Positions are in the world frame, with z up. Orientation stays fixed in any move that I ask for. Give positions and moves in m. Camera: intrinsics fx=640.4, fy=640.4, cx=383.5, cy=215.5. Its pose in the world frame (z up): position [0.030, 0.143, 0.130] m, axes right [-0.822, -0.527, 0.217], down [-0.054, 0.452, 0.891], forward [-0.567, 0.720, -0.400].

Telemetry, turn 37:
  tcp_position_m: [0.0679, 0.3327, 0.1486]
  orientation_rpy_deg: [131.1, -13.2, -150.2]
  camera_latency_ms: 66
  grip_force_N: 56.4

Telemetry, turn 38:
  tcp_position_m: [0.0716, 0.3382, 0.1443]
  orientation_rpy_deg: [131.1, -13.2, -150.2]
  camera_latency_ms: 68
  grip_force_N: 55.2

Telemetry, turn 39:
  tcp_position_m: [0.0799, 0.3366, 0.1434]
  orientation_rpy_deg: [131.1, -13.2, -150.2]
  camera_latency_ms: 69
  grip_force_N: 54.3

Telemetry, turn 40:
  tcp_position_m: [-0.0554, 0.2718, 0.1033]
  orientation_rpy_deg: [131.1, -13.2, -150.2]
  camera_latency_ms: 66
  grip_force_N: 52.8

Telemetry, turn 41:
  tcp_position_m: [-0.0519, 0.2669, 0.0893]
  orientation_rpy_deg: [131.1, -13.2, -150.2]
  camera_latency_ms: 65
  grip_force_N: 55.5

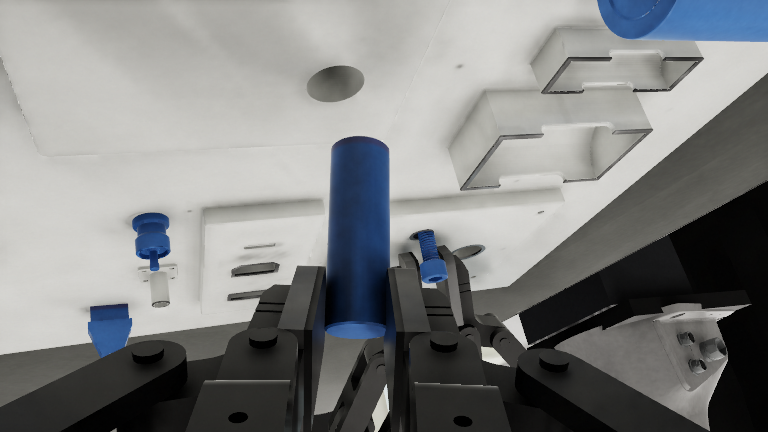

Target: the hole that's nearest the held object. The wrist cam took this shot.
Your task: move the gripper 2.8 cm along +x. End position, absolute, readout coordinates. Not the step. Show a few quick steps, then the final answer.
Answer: Now at [-0.0519, 0.2669, 0.0893]
Move by [0.0280, 0.0000, 0.0000]
x: -0.0519 + 0.0280 = -0.0239
y: 0.2669 + 0.0000 = 0.2669
z: 0.0893 + 0.0000 = 0.0893
=> [-0.0239, 0.2669, 0.0893]
